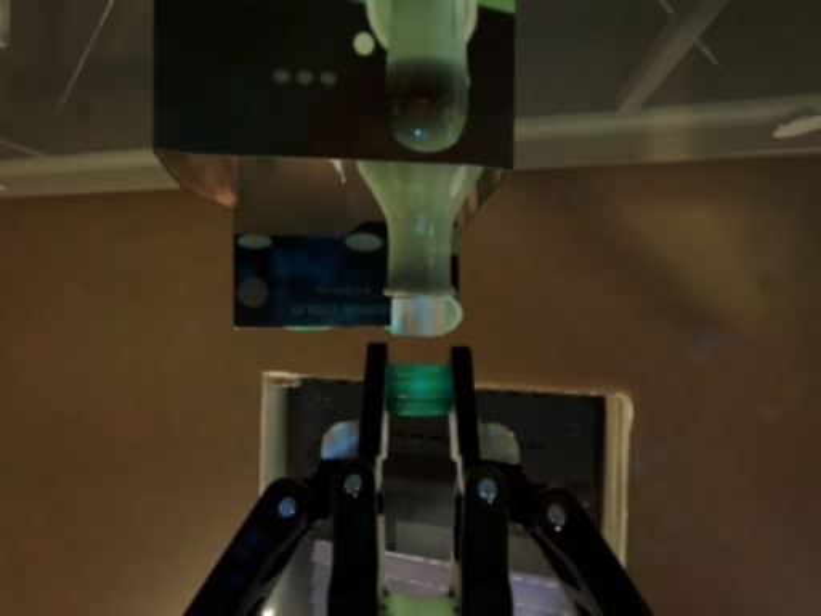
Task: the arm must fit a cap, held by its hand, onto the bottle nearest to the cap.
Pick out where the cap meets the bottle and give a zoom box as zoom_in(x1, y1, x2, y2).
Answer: zoom_in(300, 250, 470, 420)
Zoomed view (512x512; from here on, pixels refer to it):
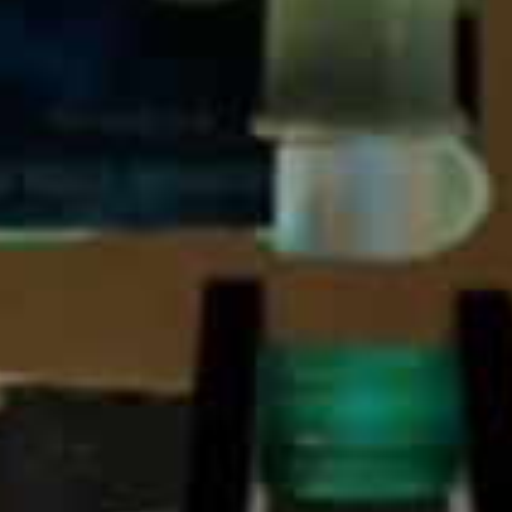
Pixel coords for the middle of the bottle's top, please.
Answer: (356, 250)
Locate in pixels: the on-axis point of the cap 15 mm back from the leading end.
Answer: (356, 469)
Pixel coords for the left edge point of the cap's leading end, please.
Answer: (253, 342)
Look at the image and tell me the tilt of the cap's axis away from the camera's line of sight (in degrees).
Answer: 89°
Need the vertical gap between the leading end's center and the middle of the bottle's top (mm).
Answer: 11.6 mm
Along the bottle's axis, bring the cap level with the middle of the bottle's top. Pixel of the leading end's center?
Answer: (359, 250)
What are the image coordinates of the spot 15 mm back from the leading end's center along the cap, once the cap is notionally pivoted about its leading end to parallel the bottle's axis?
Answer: (355, 464)
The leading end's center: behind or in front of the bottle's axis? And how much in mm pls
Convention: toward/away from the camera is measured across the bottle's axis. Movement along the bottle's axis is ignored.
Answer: Hard to tell from this view: somewhere between 14.0 mm in front and 14.0 mm behind. I'd look again from closer, or from another side.
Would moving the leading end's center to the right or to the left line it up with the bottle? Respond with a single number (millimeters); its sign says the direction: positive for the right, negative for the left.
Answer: -0.4
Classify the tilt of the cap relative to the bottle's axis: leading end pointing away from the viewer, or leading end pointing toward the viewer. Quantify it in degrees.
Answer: Away, 11°
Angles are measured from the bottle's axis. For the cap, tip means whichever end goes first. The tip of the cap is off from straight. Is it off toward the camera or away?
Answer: away
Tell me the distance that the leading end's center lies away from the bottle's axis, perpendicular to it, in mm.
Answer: 0.4 mm
